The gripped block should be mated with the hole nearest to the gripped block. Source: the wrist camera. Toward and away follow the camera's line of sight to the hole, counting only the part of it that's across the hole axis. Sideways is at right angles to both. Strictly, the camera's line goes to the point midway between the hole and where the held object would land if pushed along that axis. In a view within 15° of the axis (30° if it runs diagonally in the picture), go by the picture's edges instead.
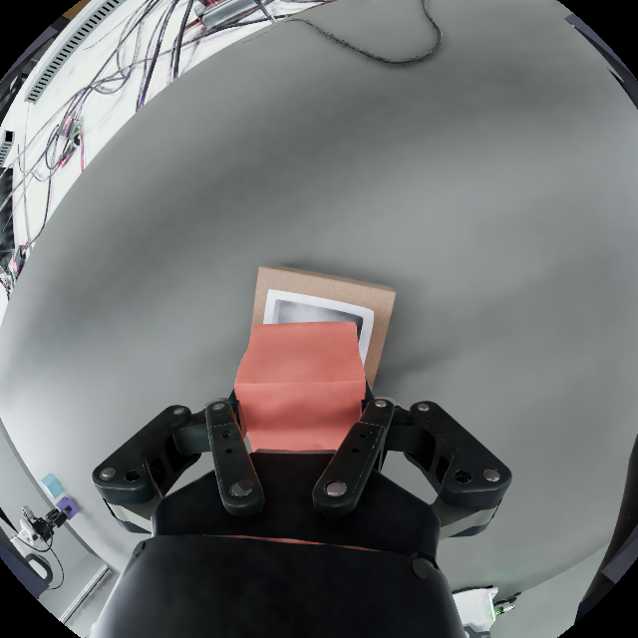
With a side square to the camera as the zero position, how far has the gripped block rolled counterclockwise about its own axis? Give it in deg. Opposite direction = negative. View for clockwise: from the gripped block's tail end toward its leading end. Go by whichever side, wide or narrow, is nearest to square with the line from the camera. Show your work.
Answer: Across its leading end, its midline runs from (259,363) to (356,360)
Square to the camera, that would run from (258,360) to (355,363)
So it's rolled about 4° counterclockwise
So: 4
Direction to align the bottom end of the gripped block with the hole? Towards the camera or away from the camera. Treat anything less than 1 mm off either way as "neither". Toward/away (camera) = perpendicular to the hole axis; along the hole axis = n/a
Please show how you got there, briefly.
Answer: Leading end at (307,362), hole at (312,347)
Gap along the axis ≈ 20.5 mm
Pushed straight in, it lands at (313,352)
Its miss has a component of 3.8 px away from the camera
Scale that way ≈ 1.26 px/mm
Offset = 3.8 / 1.26 = 3.0 mm
So: Towards
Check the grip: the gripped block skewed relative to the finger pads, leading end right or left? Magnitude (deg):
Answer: 1° left
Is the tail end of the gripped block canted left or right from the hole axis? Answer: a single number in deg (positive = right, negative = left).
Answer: 16
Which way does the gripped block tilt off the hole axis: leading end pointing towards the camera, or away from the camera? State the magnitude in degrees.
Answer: 7° towards
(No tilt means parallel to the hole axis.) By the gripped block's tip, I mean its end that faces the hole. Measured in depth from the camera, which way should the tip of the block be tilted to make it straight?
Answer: Away from the camera
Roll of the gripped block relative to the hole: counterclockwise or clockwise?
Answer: Counterclockwise
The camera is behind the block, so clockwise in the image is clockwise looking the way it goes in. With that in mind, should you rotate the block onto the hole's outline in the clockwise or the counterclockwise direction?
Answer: Rotate it in the clockwise direction.
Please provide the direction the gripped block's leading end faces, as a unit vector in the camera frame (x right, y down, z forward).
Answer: [-0.02, -0.44, 0.90]
